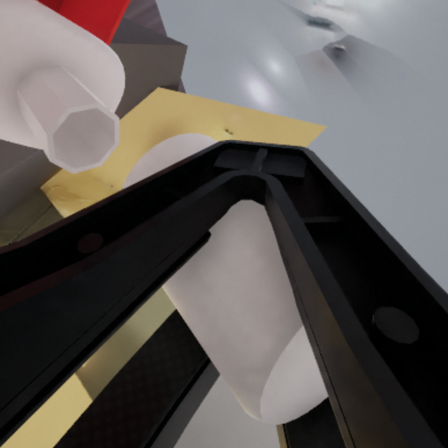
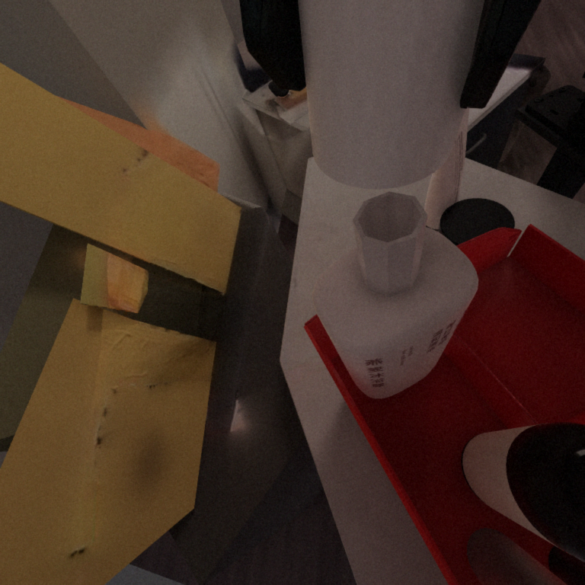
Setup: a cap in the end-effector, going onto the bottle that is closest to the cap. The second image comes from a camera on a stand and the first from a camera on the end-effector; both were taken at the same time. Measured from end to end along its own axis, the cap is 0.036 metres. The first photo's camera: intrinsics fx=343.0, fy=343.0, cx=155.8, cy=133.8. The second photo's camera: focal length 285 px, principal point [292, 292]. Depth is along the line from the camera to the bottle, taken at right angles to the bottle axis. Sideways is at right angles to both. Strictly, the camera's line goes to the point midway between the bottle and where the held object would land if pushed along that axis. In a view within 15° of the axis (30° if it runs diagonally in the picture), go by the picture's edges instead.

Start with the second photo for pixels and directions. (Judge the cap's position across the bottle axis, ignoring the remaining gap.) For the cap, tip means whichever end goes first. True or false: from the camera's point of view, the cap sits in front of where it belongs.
True

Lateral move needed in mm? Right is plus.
2 mm

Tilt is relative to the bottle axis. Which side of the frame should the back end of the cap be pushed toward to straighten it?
Left
